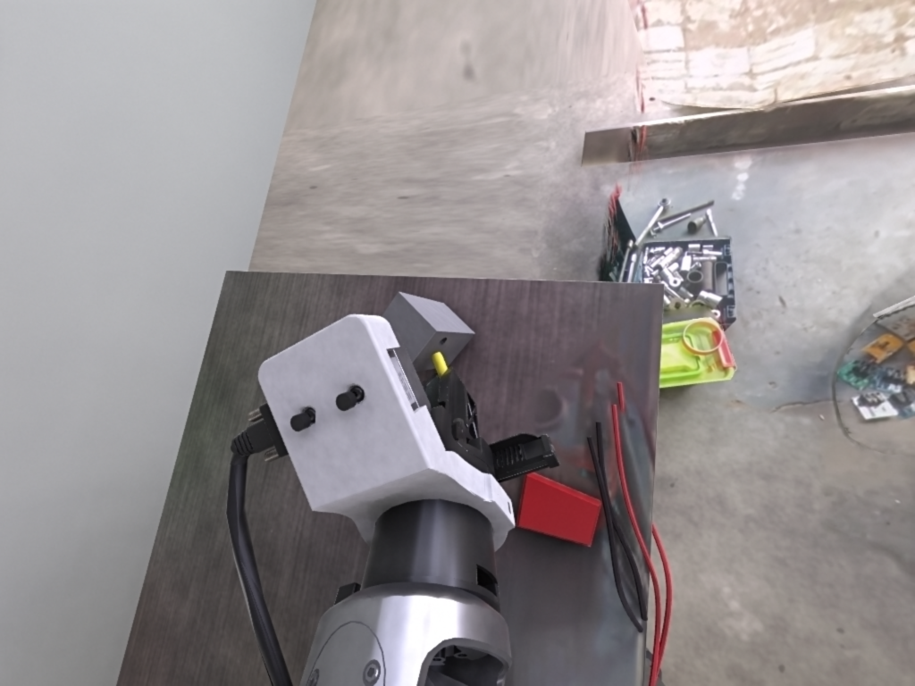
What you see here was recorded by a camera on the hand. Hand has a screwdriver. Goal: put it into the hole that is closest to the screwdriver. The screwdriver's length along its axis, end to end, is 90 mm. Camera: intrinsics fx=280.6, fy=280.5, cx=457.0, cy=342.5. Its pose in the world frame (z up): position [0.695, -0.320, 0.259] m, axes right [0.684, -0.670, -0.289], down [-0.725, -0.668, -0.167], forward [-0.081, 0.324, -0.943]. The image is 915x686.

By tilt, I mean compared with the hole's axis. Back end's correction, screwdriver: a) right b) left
a

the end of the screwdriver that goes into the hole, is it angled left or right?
right

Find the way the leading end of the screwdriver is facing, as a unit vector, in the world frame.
[0.39, 0.92, 0.09]

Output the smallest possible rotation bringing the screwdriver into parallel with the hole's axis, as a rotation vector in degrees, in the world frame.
[-5, 0, 23]

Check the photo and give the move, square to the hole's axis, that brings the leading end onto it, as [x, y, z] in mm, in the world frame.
[10.0, -0.1, -1.8]

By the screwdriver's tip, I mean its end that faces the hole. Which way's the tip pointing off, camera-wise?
Toward the camera.

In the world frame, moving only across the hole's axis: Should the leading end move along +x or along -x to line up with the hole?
+x

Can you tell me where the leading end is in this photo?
x=435, y=353

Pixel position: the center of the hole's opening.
x=442, y=341

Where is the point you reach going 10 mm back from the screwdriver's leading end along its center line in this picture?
x=440, y=365

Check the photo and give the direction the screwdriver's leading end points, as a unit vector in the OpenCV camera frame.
[-0.37, -0.91, 0.18]

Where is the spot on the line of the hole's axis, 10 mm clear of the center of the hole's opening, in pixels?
x=450, y=350

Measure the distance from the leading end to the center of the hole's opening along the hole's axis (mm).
4

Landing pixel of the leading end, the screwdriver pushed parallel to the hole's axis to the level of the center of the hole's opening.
x=432, y=350

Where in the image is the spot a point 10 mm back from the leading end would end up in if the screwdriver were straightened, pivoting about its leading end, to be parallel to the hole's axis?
x=444, y=362
